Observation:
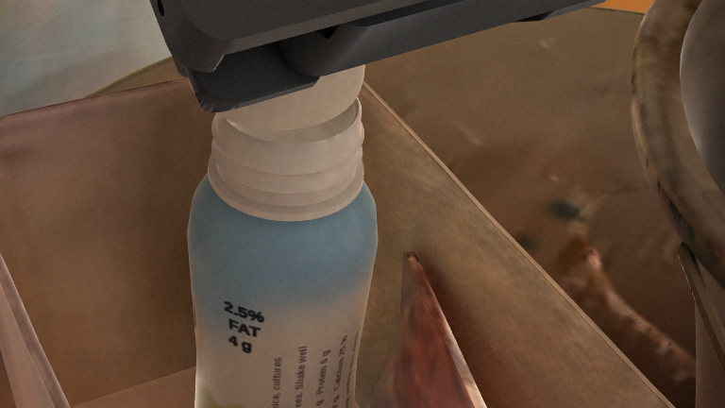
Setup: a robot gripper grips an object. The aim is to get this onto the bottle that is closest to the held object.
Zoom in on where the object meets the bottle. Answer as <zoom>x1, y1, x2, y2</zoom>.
<zoom>110, 0, 410, 300</zoom>
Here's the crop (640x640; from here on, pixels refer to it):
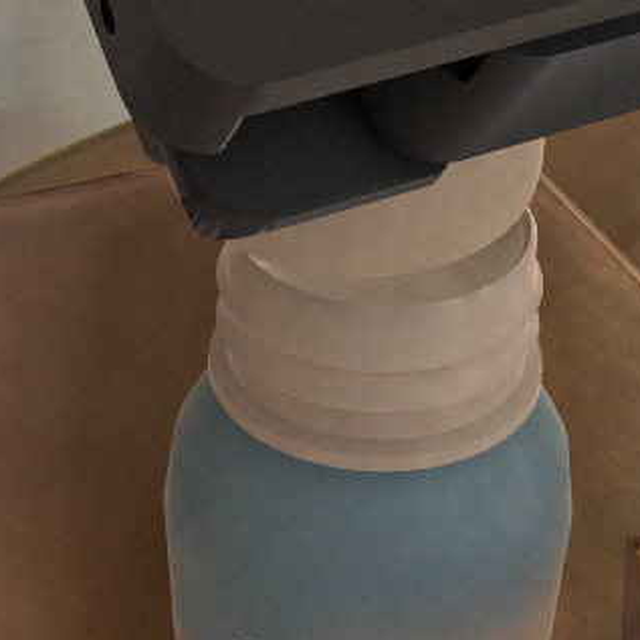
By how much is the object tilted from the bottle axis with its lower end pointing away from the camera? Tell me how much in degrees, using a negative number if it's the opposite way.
7
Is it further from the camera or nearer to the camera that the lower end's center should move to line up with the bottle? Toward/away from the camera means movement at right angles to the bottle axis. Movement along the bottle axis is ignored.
further
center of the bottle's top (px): [383, 221]
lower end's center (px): [353, 154]
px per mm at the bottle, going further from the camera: 4.9
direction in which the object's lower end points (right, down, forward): [-0.08, 0.71, 0.70]
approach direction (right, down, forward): [-0.08, 0.79, 0.61]
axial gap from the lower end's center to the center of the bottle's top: 9 mm
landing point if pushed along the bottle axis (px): [350, 223]
